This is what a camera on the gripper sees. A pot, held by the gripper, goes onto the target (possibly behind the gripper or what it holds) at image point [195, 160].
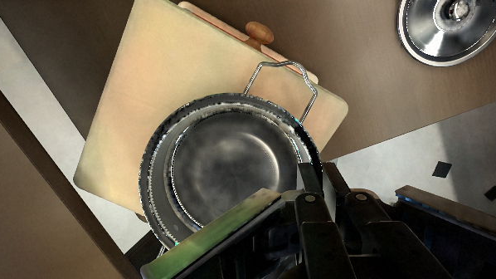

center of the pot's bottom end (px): (235, 175)
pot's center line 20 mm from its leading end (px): (232, 182)
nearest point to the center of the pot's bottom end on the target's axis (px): (188, 177)
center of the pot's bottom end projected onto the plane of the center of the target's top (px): (237, 158)
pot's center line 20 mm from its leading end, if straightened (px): (232, 192)

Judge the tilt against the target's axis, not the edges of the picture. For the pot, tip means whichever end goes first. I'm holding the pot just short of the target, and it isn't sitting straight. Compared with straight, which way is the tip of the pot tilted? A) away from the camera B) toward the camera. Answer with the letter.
A

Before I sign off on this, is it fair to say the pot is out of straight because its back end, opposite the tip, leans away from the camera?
No

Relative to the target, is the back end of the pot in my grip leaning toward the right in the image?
No

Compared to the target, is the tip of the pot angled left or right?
Right.

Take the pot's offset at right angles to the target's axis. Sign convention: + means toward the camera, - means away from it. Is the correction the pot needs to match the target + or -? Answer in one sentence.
The correction is -.

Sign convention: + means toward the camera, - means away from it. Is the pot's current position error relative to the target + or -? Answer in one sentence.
The error is +.

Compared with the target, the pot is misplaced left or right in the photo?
Right

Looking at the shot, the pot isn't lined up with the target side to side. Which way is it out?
Right
